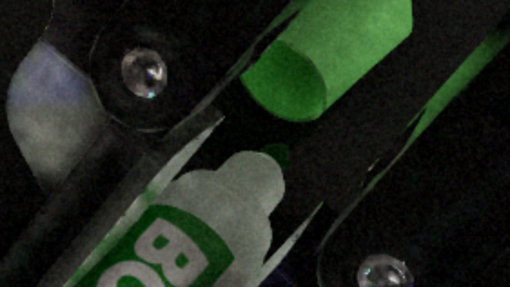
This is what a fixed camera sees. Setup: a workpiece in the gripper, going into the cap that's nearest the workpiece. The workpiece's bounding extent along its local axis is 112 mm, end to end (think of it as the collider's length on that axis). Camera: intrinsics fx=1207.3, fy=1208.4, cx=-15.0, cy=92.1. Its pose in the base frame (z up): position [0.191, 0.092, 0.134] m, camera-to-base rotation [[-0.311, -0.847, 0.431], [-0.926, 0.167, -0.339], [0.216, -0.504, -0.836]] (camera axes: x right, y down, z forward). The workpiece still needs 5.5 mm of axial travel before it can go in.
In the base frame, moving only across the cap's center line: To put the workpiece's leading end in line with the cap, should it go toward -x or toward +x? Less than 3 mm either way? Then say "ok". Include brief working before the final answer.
Move to the right ≈ -6.8 mm, along [-0.87, -0.49, -0.02]
Move away from the viewer ≈ -4.4 mm, along [0.02, 0.01, -1.00]
x: -6.8 × -0.87 + -4.4 × 0.02 = 5.8 mm
So: +x
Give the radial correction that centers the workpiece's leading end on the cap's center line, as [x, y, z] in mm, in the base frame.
[5.9, 3.3, 4.6]
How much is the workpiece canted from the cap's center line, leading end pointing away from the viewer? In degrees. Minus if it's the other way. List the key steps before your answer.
If it were straight, the workpiece would be seen about 51° from end-on
It's seen about 42° from end-on
Its rear end leans 51 - 42 = 9° toward the viewer, so its leading end points away from the viewer
So: +9
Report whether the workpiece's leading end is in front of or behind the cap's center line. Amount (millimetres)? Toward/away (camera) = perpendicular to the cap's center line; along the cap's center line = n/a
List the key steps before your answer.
Leading end at (283, 147), cap at (280, 80)
Gap along the axis ≈ 5.5 mm
Pushed straight in, it lands at (302, 125)
Its miss has a component of 19.6 px away from the viewer
Scale that way ≈ 4.46 px/mm
Offset = 19.6 / 4.46 = 4.4 mm
So: 4.4 mm behind
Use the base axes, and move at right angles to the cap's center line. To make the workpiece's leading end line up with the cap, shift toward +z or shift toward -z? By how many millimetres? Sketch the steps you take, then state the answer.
Move to the right ≈ -6.8 mm, along [-0.87, -0.49, -0.02]
Move away from the viewer ≈ -4.4 mm, along [0.02, 0.01, -1.00]
z: -6.8 × -0.02 + -4.4 × -1.0 = 4.5 mm
So: 4.5 mm +z
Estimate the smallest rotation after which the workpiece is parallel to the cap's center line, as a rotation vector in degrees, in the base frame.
[-8, -5, 0]
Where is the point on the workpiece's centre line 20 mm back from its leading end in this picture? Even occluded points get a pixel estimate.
(217, 221)
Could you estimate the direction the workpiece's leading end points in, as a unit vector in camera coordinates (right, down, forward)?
[0.61, -0.47, 0.64]
